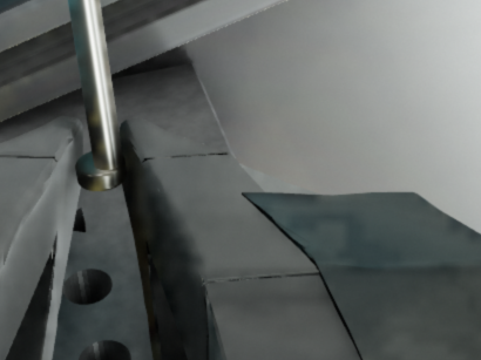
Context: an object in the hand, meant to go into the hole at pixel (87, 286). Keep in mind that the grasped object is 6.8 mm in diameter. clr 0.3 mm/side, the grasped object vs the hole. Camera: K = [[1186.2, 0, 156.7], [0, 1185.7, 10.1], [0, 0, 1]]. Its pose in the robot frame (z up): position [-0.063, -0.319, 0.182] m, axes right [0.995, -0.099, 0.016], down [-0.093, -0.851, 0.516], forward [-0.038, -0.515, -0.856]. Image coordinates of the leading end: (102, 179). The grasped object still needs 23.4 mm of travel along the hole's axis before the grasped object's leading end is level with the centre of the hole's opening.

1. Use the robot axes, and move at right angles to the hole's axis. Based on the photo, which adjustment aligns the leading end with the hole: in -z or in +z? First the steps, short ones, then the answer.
Move right ≈ -4.6 mm, along [0.99, 0.00, -0.14]
Move away from the camera ≈ 4.9 mm, along [-0.14, 0.00, -0.99]
z: -4.6 × -0.14 + 4.9 × -0.99 = -4.2 mm
So: -z
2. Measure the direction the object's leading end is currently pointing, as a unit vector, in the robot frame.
[0.01, -0.99, 0.12]
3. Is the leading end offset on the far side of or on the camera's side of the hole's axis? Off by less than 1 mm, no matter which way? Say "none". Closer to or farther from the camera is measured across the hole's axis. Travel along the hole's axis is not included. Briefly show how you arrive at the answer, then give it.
Leading end at (102, 179), hole at (87, 286)
Gap along the axis ≈ 23.4 mm
Pushed straight in, it lands at (122, 304)
Its miss has a component of 23.7 px towards the camera
Scale that way ≈ 4.82 px/mm
Offset = 23.7 / 4.82 = 4.9 mm
So: Camera's side
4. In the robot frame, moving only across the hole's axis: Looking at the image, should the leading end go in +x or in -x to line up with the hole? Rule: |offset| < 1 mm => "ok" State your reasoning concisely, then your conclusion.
Move right ≈ -4.6 mm, along [0.99, 0.00, -0.14]
Move away from the camera ≈ 4.9 mm, along [-0.14, 0.00, -0.99]
x: -4.6 × 0.99 + 4.9 × -0.14 = -5.2 mm
So: -x
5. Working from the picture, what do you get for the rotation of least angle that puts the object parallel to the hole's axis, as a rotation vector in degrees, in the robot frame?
[7, 0, -1]
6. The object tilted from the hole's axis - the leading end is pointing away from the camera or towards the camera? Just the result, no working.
Towards
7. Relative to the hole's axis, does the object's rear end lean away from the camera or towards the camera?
Away
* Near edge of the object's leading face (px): (105, 192)
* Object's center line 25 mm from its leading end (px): (76, 12)
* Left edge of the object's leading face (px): (77, 183)
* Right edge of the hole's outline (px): (112, 281)
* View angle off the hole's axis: 47 deg
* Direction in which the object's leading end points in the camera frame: [0.11, 0.91, 0.40]
